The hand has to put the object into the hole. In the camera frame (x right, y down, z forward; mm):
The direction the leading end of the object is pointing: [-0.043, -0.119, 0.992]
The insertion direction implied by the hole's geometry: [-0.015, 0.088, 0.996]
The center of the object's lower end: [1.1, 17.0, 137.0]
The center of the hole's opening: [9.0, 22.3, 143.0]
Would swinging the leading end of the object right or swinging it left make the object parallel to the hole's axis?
right
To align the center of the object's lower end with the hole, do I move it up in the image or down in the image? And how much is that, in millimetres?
down, 5 mm
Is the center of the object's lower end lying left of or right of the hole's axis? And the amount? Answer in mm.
left, 8 mm
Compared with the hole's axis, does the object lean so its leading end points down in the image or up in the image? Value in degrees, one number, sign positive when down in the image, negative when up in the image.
-12
